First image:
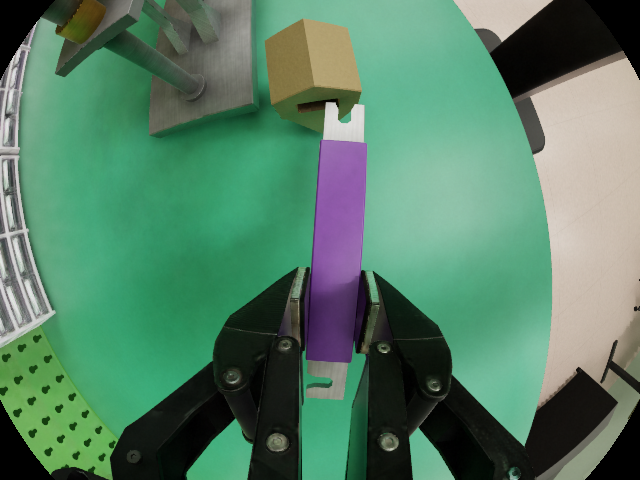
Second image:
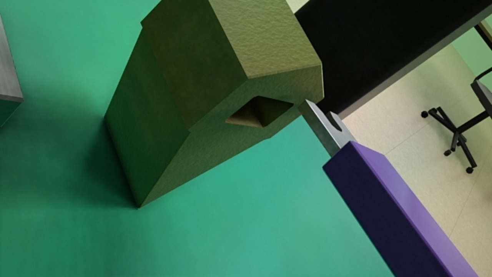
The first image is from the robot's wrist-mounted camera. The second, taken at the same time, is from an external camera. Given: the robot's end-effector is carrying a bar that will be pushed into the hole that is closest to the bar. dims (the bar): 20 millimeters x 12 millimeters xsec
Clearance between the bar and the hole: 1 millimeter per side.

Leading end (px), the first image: [344, 105]
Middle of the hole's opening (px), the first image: [318, 105]
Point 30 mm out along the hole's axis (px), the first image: [326, 161]
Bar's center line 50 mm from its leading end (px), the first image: [339, 210]
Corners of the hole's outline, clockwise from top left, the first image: [294, 104], [339, 98], [339, 107], [298, 113]
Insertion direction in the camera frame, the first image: [-0.14, -0.98, -0.17]
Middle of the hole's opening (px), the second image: [260, 112]
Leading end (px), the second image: [317, 111]
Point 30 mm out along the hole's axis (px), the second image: [303, 198]
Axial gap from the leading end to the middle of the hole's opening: 5.8 mm
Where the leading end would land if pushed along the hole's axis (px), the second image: [309, 96]
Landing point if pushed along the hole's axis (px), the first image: [342, 94]

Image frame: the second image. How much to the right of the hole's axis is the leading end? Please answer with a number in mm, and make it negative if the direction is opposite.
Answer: +15.7

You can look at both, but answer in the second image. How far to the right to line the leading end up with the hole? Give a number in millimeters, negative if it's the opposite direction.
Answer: -15.7

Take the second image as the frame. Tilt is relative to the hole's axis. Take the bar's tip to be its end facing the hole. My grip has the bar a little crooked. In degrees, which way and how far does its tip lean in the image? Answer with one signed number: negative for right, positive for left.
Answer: 5°

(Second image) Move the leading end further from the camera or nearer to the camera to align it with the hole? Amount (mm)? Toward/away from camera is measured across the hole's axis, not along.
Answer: Nearer, 6.5 mm

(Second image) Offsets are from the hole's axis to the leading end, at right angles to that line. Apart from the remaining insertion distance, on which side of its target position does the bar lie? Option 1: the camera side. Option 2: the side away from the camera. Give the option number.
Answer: 2

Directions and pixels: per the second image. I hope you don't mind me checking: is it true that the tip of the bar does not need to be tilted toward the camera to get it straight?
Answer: No

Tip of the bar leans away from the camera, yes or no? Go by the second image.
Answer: Yes

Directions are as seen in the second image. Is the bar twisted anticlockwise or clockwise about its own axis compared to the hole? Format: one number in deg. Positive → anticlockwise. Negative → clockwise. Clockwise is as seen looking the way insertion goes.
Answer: -1

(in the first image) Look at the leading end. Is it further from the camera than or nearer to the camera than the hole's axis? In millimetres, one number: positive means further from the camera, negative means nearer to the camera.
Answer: -11.0
